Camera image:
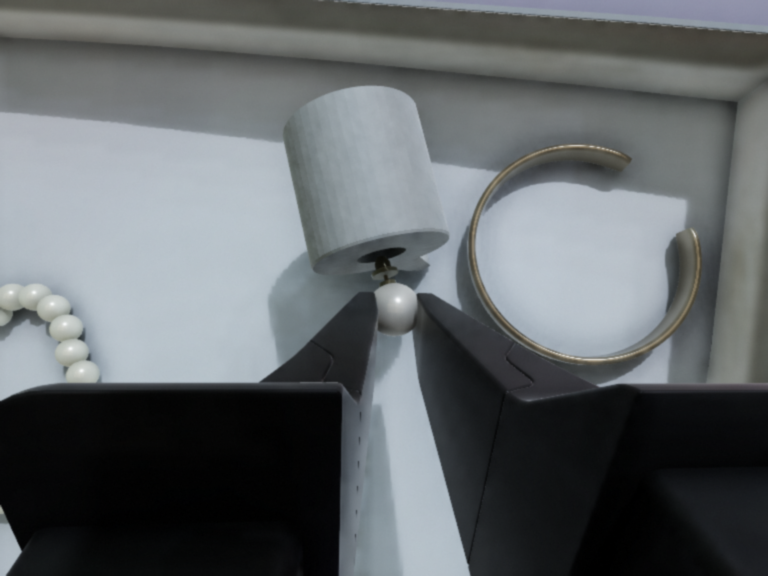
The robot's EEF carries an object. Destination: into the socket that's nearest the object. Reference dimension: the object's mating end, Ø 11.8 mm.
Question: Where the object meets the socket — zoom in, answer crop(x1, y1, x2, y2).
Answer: crop(320, 220, 460, 360)
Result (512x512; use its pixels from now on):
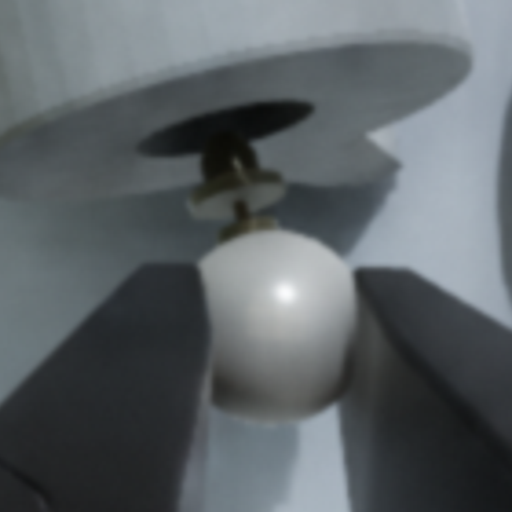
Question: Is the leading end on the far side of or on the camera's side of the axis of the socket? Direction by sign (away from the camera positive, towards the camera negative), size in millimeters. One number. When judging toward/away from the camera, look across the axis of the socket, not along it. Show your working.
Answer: Leading end at [221, 134], socket at [224, 129]
Gap along the axis ≈ 0.3 mm
Pushed straight in, it lands at [220, 129]
Its miss has a component of 1.4 px towards the camera
Scale that way ≈ 3.05 px/mm
Offset = 1.4 / 3.05 = 0.5 mm
Answer: -0.5
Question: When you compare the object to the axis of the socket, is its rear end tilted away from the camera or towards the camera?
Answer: towards
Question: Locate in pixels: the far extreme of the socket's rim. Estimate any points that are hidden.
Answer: [229, 147]
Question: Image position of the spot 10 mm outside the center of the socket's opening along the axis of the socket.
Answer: [258, 269]
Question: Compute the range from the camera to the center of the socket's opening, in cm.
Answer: 11.3 cm
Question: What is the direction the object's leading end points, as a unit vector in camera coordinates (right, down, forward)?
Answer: [-0.24, -0.94, 0.25]
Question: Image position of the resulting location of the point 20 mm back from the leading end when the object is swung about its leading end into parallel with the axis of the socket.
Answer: [289, 419]
